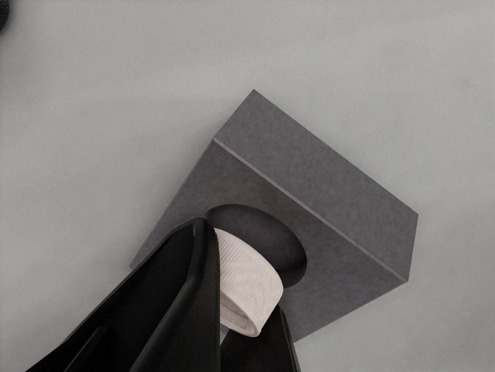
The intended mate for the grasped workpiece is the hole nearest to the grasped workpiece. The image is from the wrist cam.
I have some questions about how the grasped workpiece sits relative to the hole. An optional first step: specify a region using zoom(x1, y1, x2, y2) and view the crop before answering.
zoom(150, 110, 350, 310)
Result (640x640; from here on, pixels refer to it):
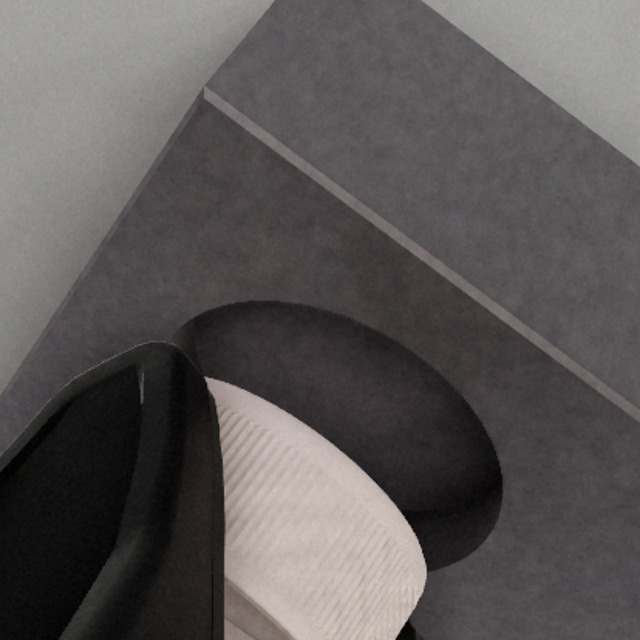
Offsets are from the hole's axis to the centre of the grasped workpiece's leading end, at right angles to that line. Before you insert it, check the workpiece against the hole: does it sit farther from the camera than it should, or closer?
Closer
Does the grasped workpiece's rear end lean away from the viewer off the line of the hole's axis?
Yes
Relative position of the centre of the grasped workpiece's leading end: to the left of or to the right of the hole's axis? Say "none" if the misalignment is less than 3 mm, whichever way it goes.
none
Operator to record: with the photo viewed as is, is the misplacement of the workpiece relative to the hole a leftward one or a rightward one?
Leftward
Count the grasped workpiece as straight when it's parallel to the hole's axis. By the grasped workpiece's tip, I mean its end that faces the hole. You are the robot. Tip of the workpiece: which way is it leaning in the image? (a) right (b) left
a
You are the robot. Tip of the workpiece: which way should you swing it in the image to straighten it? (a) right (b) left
b
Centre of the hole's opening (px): (322, 446)
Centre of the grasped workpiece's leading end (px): (290, 481)
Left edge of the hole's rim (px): (159, 357)
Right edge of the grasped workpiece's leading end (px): (428, 581)
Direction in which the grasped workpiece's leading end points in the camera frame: [0.56, -0.69, 0.46]
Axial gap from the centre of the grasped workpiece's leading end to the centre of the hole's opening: 6.0 mm
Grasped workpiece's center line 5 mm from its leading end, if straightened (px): (267, 524)
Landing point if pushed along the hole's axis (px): (316, 433)
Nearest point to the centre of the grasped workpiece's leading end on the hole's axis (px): (296, 494)
